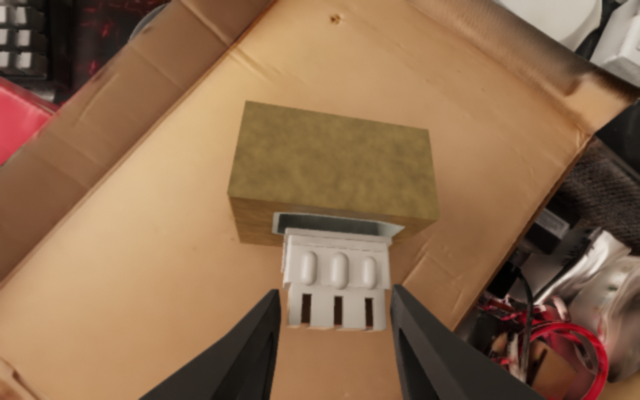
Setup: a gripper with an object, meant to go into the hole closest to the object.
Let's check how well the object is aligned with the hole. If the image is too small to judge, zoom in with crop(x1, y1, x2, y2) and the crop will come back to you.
crop(230, 180, 430, 380)
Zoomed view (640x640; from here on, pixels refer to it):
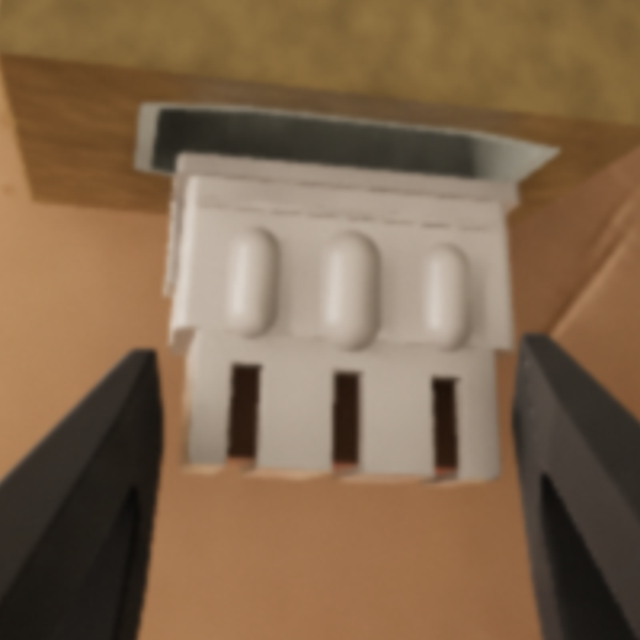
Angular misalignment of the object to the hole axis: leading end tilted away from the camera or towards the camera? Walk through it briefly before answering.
If it were straight, the object would be seen about 73° from end-on
It's seen about 71° from end-on
Its tail end leans 73 - 71 = 2° towards the camera, so its leading end points away from the camera
So: away
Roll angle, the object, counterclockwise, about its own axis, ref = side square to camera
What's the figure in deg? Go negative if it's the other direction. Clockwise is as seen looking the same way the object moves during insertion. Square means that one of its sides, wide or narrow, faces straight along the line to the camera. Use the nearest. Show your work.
Across its leading end, its midline runs from (174, 179) to (491, 207)
Square to the camera, that would run from (176, 189) to (500, 197)
So it's rolled about 11° clockwise
So: -11
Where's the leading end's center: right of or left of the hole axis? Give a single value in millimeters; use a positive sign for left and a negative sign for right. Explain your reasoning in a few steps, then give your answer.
Leading end at (336, 193), hole at (335, 160)
Gap along the axis ≈ 0.6 mm
Pushed straight in, it lands at (336, 189)
Its miss has a component of 2.0 px right
Scale that way ≈ 7.86 px/mm
Offset = 2.0 / 7.86 = 0.3 mm
So: -0.3
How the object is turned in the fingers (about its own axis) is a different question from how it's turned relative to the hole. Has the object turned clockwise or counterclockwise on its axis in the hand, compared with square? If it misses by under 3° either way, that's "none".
clockwise
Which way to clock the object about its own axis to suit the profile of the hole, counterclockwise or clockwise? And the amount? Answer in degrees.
1° clockwise
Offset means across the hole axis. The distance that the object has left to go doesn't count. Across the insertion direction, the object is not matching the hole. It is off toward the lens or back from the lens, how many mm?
Back from the lens, 11.7 mm.
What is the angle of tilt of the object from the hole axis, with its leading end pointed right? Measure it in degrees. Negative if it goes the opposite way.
-1
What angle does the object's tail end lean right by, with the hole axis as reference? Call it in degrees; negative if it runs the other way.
1
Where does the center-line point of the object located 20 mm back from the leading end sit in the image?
(334, 348)
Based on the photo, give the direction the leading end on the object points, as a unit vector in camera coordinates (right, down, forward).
[0.04, -0.89, 0.45]
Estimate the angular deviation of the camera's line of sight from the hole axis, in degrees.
71
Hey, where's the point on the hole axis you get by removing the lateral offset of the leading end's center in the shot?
(335, 164)
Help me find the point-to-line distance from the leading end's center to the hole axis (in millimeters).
11.7
